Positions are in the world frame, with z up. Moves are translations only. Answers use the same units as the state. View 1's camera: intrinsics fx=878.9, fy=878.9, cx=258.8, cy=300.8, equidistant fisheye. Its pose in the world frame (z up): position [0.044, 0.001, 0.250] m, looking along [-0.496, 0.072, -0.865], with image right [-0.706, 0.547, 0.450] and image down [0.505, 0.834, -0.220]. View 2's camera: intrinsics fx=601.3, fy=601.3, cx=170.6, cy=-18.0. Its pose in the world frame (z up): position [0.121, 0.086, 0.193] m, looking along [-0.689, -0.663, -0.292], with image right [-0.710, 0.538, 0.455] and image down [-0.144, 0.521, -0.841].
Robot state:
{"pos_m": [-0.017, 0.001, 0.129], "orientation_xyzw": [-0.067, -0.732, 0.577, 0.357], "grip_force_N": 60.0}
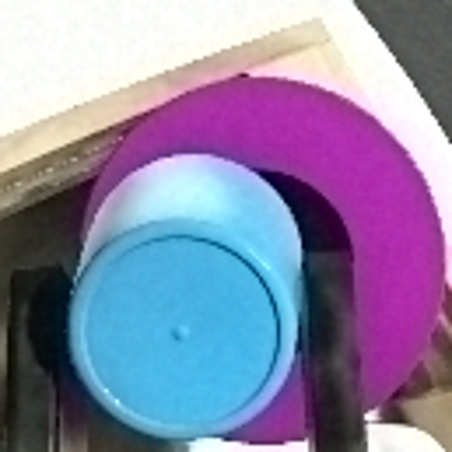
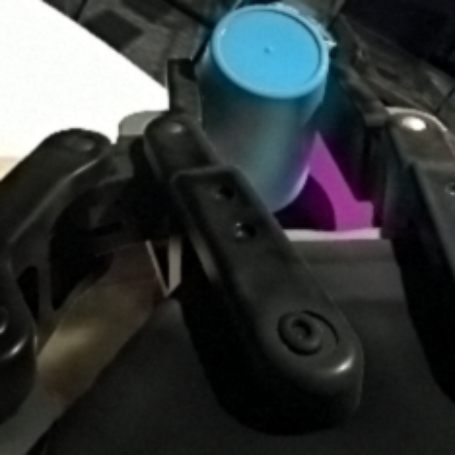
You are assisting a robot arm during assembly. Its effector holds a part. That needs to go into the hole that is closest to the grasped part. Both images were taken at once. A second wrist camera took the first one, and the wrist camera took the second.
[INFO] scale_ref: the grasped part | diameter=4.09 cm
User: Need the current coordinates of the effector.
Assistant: [-0.017, 0.001, 0.129]
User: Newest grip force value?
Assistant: 60.0 N
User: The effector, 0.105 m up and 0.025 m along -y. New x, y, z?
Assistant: [-0.017, -0.024, 0.234]
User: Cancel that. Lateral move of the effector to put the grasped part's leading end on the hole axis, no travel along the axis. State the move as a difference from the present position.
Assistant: [-0.003, 0.008, 0.003]
